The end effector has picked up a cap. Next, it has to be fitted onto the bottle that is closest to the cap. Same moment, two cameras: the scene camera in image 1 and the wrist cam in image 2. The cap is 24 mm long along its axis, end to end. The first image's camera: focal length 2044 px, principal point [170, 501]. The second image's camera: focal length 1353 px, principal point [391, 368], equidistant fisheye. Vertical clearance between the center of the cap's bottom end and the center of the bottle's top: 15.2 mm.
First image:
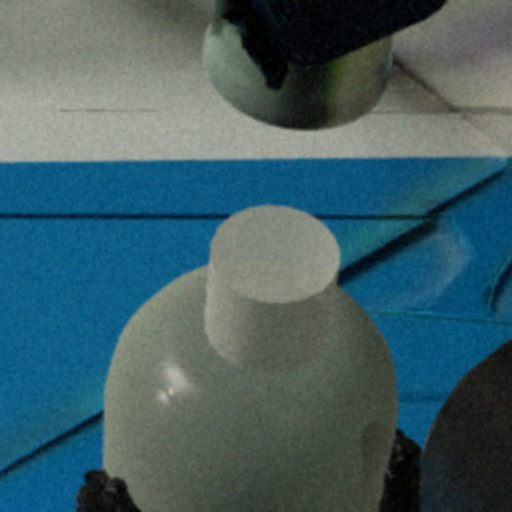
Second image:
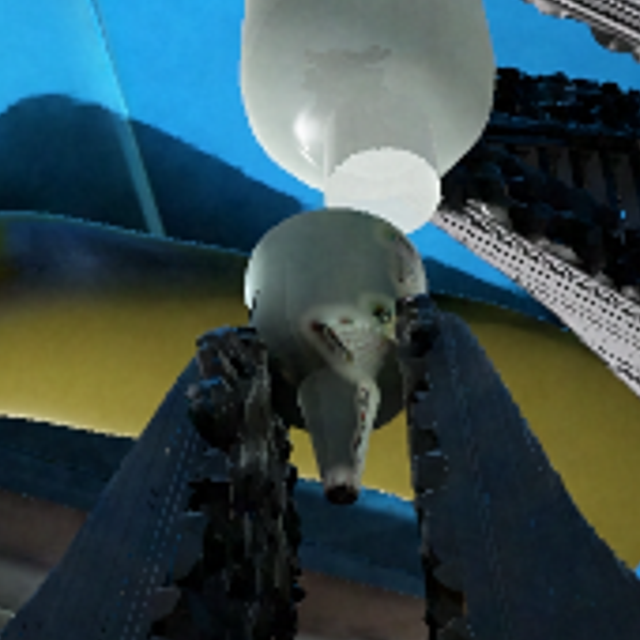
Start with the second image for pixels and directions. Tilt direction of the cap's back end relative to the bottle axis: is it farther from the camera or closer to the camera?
closer
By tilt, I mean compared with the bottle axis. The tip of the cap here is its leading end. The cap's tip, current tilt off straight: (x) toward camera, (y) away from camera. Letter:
y
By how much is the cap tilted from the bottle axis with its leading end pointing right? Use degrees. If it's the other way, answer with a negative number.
0.6
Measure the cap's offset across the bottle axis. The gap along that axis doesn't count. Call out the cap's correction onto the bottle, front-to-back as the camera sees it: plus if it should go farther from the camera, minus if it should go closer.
+3.7 mm
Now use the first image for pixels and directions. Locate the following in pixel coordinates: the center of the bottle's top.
[275, 253]
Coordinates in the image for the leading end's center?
[296, 66]
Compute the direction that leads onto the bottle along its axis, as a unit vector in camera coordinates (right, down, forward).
[-0.03, 0.57, 0.82]
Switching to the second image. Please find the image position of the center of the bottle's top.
[383, 194]
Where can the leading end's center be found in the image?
[335, 279]
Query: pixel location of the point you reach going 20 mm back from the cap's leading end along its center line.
[339, 455]
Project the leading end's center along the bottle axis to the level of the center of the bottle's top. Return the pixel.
[331, 166]
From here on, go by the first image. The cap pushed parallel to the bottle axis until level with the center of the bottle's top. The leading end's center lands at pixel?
[280, 201]
